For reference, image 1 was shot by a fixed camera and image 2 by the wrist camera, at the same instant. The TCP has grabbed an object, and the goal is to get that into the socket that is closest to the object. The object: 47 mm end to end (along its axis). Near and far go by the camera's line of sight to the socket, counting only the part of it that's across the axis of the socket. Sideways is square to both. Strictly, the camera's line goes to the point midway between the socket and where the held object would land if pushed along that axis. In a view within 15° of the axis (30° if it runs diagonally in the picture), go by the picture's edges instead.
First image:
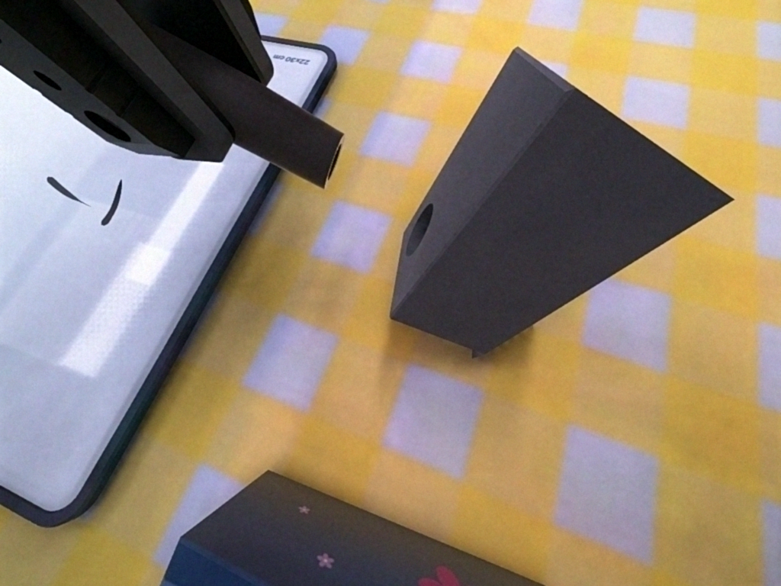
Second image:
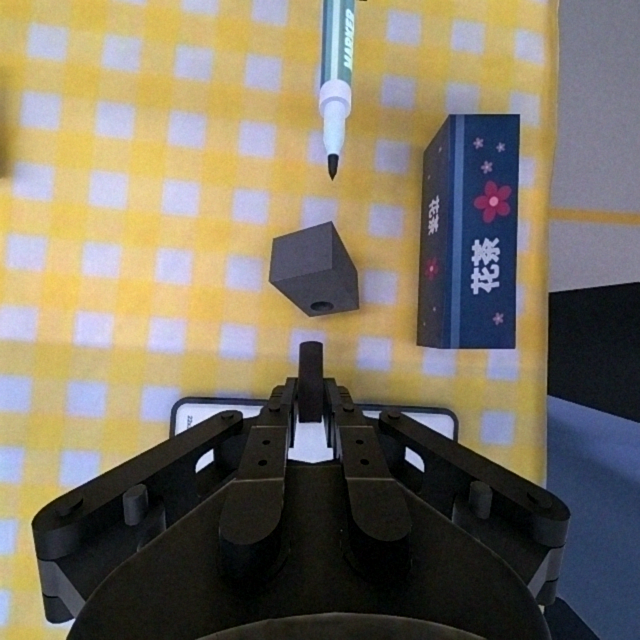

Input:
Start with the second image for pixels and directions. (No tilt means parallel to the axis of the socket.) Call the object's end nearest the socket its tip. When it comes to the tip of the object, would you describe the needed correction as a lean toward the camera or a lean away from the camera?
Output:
Toward
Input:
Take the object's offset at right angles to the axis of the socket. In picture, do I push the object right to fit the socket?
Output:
Yes
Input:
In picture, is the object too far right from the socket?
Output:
No
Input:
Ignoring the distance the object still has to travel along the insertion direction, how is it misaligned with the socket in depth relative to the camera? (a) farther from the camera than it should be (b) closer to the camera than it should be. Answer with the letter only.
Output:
b
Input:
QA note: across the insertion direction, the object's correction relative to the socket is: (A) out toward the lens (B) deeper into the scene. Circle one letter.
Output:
B
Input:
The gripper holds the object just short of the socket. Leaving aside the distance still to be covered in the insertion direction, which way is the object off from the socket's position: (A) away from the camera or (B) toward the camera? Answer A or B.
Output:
B
